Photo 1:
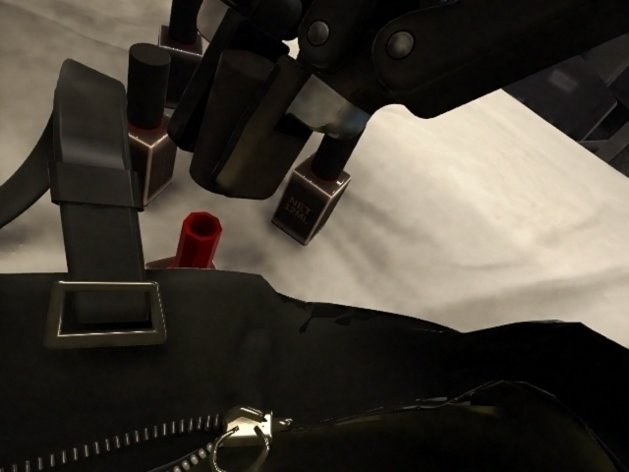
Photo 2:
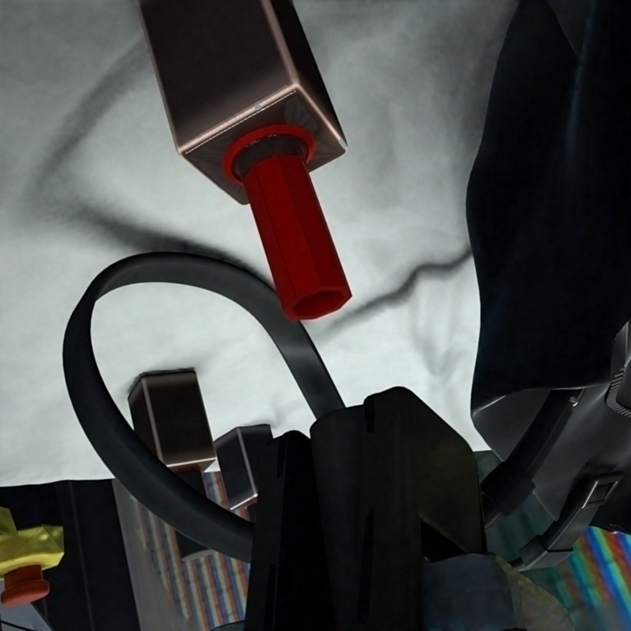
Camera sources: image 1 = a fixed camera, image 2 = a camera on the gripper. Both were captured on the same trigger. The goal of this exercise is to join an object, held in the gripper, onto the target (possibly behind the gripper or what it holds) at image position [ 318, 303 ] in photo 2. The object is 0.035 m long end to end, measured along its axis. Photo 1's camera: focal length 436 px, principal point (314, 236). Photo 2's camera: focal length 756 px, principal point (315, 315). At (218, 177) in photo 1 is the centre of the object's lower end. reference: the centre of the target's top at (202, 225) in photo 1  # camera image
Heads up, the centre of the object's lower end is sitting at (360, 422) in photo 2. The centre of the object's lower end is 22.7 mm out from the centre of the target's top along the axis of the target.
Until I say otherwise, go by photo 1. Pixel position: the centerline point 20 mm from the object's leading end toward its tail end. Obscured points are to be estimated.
(238, 117)

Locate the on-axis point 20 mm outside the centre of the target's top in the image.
(214, 182)

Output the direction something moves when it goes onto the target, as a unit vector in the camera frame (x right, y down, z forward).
[-0.35, 0.62, 0.71]

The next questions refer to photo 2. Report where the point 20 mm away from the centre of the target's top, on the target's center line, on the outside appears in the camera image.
(353, 408)

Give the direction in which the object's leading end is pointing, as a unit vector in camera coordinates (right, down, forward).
[-0.13, -0.87, 0.47]

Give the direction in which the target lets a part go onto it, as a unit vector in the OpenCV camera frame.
[-0.29, -0.87, 0.39]

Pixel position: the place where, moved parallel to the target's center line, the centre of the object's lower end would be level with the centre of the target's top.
(319, 301)

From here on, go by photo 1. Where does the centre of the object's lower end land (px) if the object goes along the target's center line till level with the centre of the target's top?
(204, 226)

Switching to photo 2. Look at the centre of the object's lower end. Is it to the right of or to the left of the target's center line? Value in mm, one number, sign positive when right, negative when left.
0

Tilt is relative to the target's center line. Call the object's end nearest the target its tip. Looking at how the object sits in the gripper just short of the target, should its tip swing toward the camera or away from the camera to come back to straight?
Its tip should swing 5.2° toward the camera.

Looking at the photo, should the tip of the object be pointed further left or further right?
It should be pointed further left.

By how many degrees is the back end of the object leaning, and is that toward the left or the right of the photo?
8.5°, toward the left.

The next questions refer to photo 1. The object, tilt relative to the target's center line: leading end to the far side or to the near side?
Near side

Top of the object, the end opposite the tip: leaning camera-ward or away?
Away
